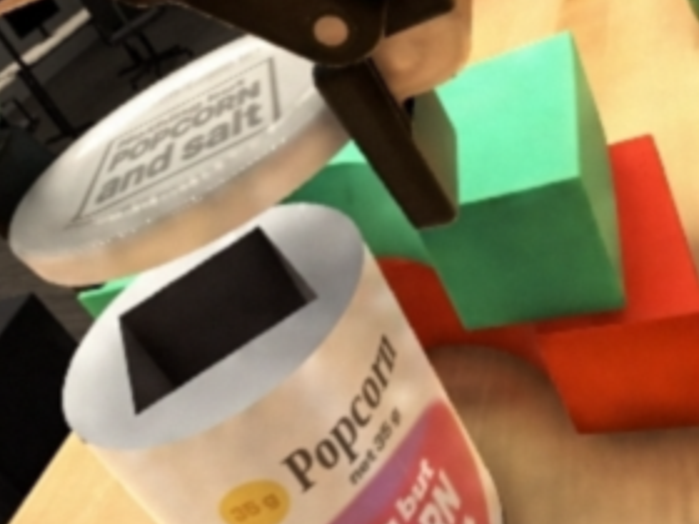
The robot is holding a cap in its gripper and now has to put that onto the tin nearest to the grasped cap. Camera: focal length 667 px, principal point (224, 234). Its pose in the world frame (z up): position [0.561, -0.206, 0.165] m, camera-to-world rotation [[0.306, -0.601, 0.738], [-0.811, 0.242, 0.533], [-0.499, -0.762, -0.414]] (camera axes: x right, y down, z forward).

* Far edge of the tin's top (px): (173, 247)
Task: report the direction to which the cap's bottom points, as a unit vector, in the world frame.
[0.01, 0.03, -1.00]
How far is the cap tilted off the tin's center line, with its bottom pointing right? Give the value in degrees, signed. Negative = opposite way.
-1
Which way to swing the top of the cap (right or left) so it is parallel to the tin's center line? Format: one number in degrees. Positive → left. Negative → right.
1
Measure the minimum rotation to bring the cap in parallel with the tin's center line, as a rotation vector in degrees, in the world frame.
[-2, 1, 0]
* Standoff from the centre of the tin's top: 31 mm
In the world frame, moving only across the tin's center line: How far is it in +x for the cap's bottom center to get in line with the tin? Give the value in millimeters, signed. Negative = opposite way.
-8
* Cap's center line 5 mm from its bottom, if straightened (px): (186, 129)
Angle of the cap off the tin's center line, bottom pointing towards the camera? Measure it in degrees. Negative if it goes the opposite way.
-1
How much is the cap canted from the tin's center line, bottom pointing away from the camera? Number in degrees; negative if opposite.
1
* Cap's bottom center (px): (200, 150)
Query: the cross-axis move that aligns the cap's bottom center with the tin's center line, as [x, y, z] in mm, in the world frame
[-8.4, 15.5, 0.0]
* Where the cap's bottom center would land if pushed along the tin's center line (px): (274, 267)
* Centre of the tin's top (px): (204, 307)
